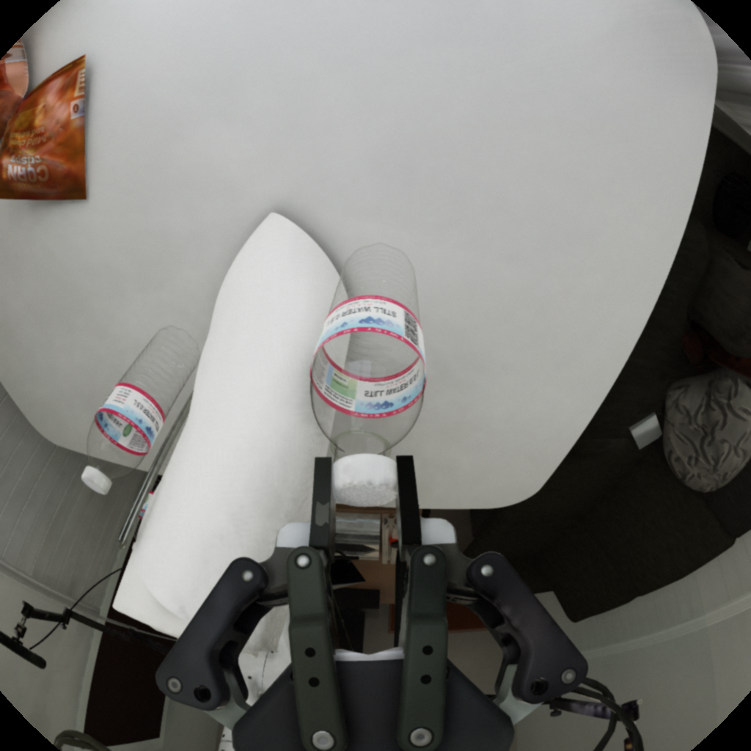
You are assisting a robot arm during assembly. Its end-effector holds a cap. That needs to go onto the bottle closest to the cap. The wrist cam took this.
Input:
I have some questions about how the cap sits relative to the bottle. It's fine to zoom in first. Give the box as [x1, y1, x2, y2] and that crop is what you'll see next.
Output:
[280, 390, 410, 520]
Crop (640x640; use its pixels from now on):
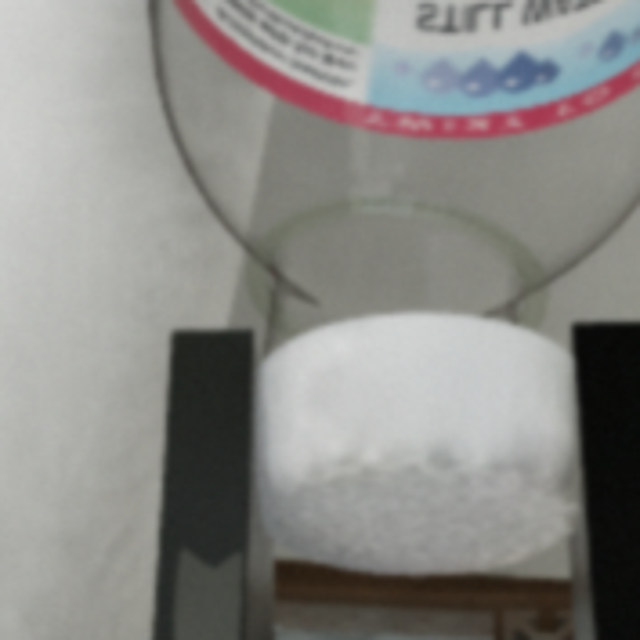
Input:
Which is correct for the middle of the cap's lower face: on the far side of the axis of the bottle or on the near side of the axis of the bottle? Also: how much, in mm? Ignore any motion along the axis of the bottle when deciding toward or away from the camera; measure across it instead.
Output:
7.0 mm to the near side
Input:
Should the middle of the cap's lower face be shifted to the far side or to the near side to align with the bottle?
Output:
Far side
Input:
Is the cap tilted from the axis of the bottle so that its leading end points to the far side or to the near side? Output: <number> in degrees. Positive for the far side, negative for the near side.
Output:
-5
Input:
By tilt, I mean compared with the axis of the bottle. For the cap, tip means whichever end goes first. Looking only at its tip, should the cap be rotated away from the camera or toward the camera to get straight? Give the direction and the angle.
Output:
Away from the camera, 5°
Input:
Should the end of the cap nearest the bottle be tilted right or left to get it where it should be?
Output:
right
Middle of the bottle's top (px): (386, 388)
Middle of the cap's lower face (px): (419, 392)
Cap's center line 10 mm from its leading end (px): (421, 502)
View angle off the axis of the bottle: 58°
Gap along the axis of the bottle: 4.4 mm
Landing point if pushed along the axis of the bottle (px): (423, 349)
